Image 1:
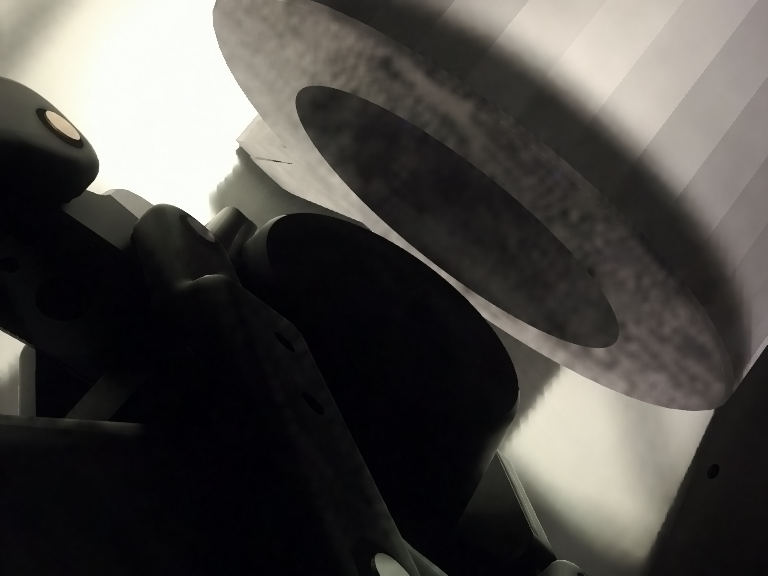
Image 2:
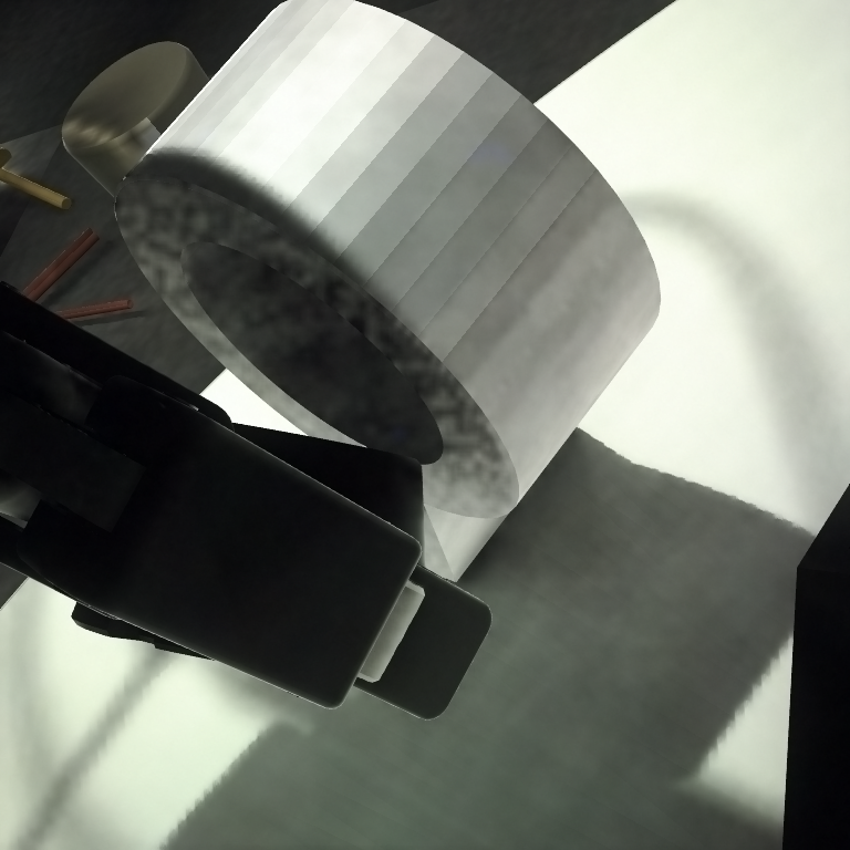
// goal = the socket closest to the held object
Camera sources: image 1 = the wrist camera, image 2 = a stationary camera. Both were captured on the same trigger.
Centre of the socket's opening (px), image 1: [448, 226]
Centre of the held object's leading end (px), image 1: [398, 307]
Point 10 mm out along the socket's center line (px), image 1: [407, 278]
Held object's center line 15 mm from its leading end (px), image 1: [346, 376]
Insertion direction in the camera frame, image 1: [0.62, -0.78, 0.14]
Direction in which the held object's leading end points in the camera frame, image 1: [0.54, -0.74, -0.40]
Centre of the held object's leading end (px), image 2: [289, 436]
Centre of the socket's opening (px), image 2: [310, 356]
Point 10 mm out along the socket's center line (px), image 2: [275, 399]
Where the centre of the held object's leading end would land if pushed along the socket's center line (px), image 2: [335, 379]
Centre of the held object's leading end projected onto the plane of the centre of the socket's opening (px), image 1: [451, 239]
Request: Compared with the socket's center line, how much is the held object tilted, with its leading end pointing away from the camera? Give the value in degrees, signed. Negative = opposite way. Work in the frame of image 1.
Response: -31
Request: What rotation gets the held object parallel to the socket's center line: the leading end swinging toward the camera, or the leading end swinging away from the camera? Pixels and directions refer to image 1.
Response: Away
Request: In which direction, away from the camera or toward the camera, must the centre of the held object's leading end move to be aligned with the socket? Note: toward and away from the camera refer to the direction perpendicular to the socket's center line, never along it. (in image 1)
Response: Toward
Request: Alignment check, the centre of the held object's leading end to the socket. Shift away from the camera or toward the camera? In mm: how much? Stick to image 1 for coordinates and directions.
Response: Toward, 6 mm
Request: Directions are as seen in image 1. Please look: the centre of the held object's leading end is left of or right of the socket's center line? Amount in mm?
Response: Right, 2 mm
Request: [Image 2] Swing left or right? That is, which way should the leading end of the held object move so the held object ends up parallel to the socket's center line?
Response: Right
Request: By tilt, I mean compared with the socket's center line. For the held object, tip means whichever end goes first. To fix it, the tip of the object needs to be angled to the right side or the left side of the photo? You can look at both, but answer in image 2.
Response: It needs to be angled to the right side.
